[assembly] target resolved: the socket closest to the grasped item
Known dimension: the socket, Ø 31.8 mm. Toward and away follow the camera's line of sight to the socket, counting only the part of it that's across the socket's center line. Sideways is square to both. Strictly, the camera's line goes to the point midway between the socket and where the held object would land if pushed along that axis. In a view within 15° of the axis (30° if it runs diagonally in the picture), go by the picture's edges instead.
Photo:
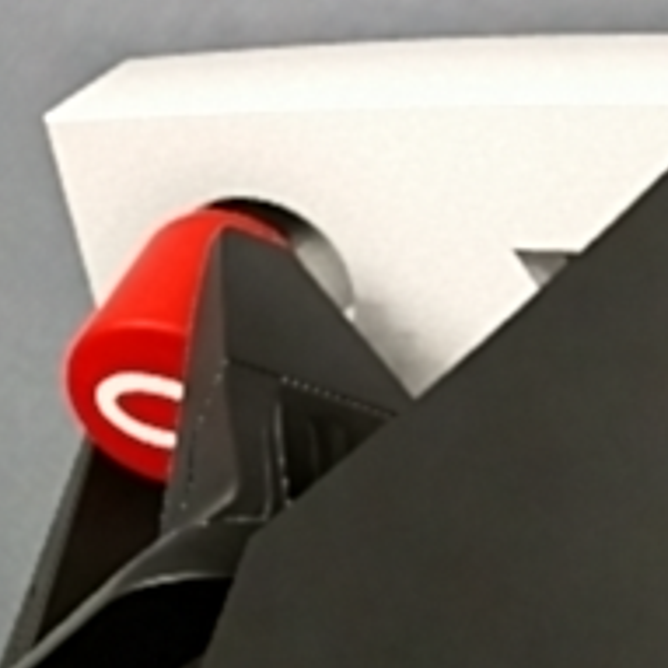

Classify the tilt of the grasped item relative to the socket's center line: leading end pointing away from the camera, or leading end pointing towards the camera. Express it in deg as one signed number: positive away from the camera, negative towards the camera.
-1

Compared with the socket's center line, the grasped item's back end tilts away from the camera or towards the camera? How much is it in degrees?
1° away

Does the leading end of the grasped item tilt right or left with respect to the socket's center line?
left

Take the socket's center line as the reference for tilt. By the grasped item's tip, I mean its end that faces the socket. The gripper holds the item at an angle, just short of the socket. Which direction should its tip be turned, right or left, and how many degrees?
Right, 5 degrees

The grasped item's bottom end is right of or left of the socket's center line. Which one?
left

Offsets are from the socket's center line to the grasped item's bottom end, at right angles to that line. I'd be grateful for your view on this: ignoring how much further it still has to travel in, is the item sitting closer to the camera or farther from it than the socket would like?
closer

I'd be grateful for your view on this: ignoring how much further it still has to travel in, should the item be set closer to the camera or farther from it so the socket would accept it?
farther

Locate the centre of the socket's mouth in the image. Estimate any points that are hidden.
(257, 288)

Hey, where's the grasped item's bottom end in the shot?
(227, 289)

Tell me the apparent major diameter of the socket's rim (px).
202

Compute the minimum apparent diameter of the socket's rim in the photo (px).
161

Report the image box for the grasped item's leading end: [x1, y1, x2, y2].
[140, 207, 319, 363]

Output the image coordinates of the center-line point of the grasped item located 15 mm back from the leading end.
(194, 349)

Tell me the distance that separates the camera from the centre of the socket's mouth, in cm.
15.4 cm

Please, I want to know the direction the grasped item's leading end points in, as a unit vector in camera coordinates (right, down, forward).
[0.33, -0.57, 0.75]

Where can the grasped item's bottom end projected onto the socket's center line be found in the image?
(241, 310)

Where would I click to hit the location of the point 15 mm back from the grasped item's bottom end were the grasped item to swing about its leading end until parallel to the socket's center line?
(187, 342)

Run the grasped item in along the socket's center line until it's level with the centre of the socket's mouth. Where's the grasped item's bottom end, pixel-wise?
(244, 267)
